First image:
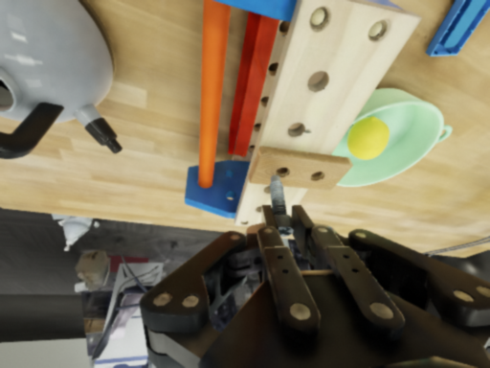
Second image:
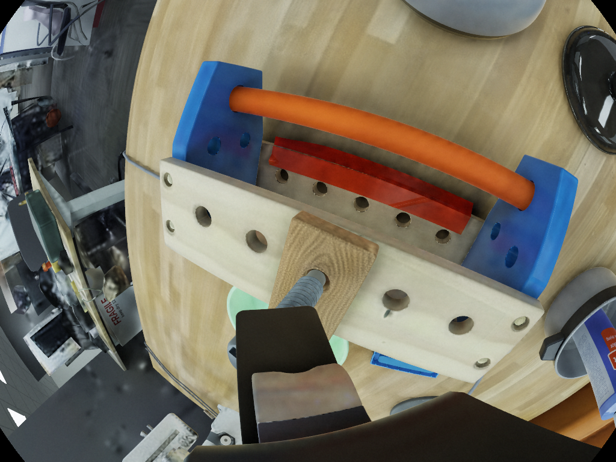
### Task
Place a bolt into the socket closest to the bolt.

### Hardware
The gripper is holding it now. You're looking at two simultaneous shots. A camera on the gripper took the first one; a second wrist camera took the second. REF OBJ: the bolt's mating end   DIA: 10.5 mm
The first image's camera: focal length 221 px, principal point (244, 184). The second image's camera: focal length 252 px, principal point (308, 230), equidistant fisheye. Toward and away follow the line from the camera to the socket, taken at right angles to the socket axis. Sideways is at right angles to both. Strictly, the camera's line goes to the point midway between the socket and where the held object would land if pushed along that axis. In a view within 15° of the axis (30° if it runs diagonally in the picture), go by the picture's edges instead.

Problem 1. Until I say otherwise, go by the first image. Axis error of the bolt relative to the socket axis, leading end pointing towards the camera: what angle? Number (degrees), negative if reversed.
-0.9
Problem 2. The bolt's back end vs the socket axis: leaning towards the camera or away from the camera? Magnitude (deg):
towards, 0.9°
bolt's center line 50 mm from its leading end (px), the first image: (281, 229)
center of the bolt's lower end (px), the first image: (275, 177)
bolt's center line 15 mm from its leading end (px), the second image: (303, 296)
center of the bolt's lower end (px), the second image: (317, 277)
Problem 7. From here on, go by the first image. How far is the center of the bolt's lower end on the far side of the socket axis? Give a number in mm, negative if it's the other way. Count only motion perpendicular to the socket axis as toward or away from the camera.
-5
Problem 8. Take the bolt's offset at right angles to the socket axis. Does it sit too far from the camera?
No.
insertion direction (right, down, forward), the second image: [0.38, -0.40, 0.84]
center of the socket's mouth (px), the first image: (282, 172)
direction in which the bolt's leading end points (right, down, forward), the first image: [-0.01, -0.79, 0.62]
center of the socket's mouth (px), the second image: (316, 281)
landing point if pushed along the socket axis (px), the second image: (322, 268)
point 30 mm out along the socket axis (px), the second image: (288, 323)
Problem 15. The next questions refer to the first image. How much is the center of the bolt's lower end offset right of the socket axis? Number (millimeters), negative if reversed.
-7
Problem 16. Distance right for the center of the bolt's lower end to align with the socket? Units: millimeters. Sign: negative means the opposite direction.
7
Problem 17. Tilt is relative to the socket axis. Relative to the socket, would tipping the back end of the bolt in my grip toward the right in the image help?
Yes
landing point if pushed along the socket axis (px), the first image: (273, 171)
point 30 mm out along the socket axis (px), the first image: (288, 199)
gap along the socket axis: 8 mm
